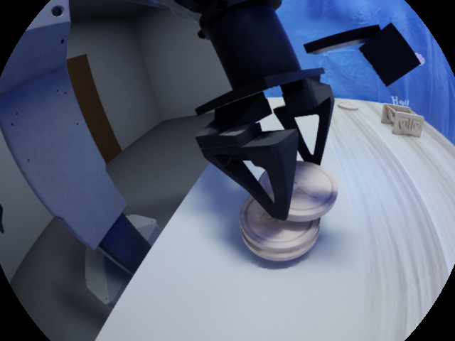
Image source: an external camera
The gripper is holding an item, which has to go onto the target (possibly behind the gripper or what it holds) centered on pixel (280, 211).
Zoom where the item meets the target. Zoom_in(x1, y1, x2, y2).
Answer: zoom_in(210, 130, 400, 320)
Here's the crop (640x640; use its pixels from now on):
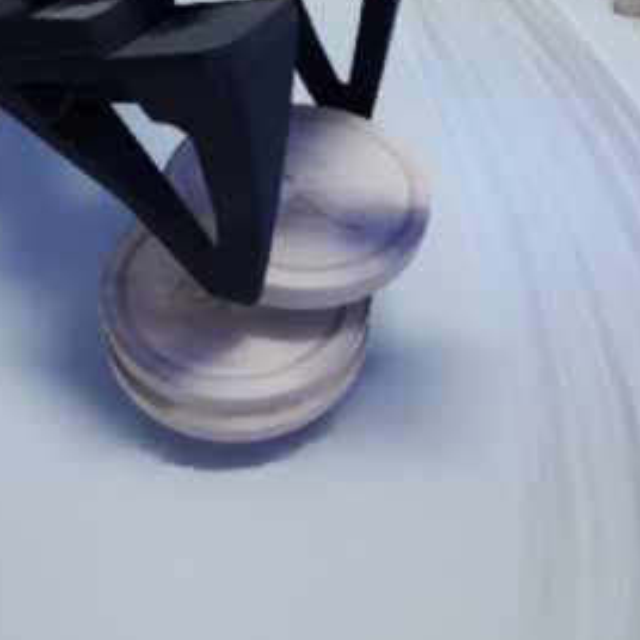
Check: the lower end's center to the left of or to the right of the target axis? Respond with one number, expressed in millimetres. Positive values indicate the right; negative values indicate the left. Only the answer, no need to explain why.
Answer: 15.4
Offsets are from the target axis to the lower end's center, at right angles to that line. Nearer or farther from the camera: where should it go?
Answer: nearer
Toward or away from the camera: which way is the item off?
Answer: Away from the camera
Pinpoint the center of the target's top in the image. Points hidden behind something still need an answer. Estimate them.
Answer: [236, 274]
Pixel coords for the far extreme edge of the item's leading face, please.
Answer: [294, 123]
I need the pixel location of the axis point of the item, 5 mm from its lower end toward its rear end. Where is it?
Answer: [296, 188]
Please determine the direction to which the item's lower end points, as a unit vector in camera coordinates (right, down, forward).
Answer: [0.19, 0.81, 0.56]
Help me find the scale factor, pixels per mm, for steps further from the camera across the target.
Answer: 2.7
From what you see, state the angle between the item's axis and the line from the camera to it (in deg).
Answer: 48
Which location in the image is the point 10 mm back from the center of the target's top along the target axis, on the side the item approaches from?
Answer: [237, 250]
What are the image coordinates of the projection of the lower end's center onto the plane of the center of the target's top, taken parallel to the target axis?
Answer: [292, 227]
